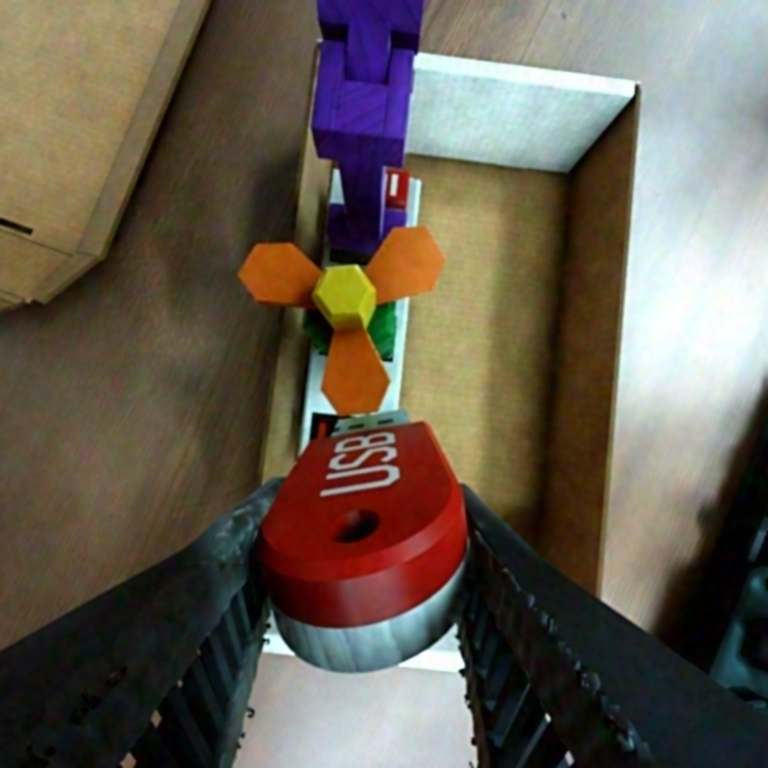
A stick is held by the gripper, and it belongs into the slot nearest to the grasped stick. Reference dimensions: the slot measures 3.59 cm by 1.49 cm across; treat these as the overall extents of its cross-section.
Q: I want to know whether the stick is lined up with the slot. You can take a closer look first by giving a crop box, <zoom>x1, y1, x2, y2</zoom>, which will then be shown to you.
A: <zoom>300, 280, 620, 600</zoom>
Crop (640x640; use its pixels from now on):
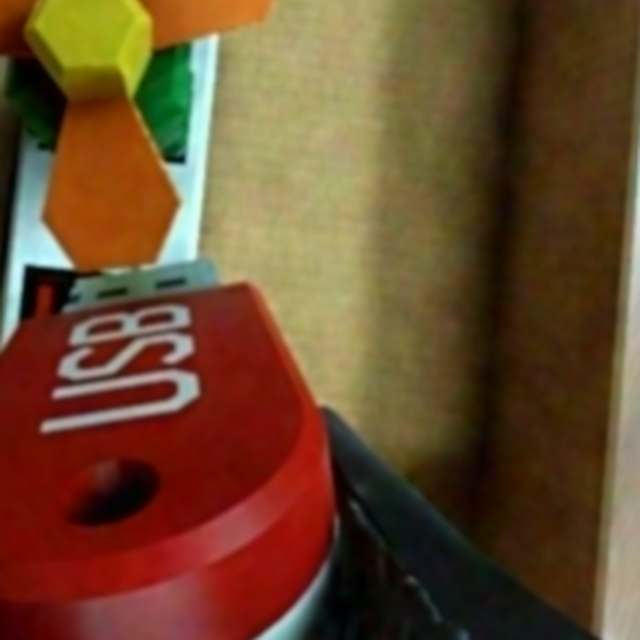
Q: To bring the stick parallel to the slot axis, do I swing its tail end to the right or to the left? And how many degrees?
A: right, 1°
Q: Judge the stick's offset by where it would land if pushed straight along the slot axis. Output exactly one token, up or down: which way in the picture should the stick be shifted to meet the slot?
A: down
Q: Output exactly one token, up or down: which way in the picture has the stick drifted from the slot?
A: up
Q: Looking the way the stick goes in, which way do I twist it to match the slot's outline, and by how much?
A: Clockwise, 16°
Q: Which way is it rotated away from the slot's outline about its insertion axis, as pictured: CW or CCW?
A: CCW
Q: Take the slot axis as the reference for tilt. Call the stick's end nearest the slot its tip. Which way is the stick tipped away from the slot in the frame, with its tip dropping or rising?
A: rising
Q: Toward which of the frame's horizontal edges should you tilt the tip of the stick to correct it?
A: Toward the bottom edge
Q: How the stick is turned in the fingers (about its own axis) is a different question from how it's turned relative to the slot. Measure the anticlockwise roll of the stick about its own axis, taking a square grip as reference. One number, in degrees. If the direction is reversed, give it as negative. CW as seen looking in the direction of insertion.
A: 12
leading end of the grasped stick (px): (148, 291)
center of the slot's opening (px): (95, 310)
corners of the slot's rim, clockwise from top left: (30, 271), (166, 285), (159, 348), (22, 334)
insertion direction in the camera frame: [-0.02, 0.05, 1.00]
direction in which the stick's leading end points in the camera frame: [-0.01, -0.17, 0.98]
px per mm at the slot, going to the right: 3.5
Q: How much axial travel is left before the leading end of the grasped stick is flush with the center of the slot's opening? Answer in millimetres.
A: Can't tell exactly from nearly end-on: probably 8 to 27 mm. A side view would help.
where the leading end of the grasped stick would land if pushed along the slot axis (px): (149, 284)
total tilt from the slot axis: 13°
